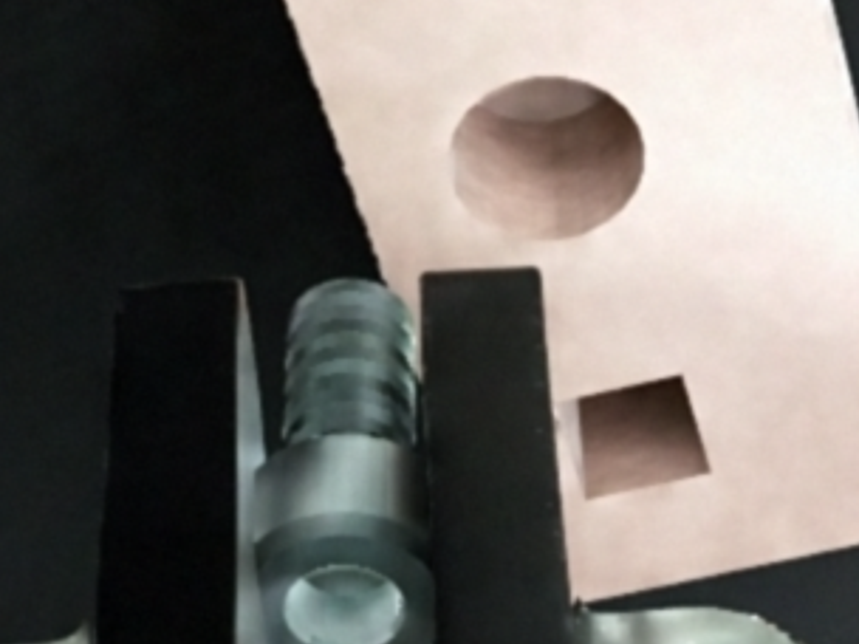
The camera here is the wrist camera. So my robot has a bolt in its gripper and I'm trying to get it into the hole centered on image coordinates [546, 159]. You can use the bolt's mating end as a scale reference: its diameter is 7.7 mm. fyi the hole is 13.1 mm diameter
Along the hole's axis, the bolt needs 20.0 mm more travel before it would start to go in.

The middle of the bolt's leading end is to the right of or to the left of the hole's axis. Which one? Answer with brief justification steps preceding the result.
Leading end at [350, 329], hole at [546, 159]
Gap along the axis ≈ 20.0 mm
Pushed straight in, it lands at [354, 149]
Its miss has a component of 191.9 px to the left
Scale that way ≈ 15.1 px/mm
Offset = 191.9 / 15.1 = 12.7 mm
Answer: Left
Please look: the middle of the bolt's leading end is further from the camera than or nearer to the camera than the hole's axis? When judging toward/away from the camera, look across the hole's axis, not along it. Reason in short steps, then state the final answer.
Leading end at [350, 329], hole at [546, 159]
Gap along the axis ≈ 20.0 mm
Pushed straight in, it lands at [354, 149]
Its miss has a component of 16.1 px nearer to the camera
Scale that way ≈ 12.59 px/mm
Offset = 16.1 / 12.59 = 1.3 mm
Answer: Nearer
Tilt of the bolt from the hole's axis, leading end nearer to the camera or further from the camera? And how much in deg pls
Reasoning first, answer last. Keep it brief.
If it were straight, the bolt would be seen about 37° from end-on
It's seen about 38° from end-on
Its tail end leans 38 - 37 = 1° further from the camera, so its leading end points nearer to the camera
Answer: 1° nearer
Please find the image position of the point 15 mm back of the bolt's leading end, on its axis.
[347, 491]
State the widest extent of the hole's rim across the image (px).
199
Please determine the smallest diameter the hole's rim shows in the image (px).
164
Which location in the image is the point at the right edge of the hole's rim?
[646, 157]
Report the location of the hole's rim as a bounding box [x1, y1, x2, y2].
[447, 76, 645, 240]
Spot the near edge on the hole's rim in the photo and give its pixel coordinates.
[545, 75]
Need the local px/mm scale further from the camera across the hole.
12.6
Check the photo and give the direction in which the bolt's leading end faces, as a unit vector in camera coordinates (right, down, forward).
[0.02, -0.61, 0.80]
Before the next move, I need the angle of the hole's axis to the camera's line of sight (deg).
34
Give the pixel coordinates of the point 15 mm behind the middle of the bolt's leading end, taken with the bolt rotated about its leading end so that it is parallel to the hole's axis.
[348, 485]
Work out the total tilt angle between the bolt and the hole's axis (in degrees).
2
